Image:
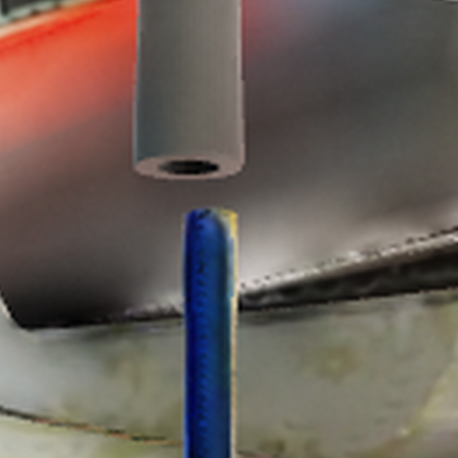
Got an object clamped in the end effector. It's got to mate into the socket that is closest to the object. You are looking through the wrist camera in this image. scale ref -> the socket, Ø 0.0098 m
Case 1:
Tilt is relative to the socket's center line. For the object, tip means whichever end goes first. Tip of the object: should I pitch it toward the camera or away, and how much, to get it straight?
Toward, 11°
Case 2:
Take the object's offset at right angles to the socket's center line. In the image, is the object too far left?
No
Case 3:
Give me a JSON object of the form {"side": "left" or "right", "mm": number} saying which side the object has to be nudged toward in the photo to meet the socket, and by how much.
{"side": "left", "mm": 3.3}
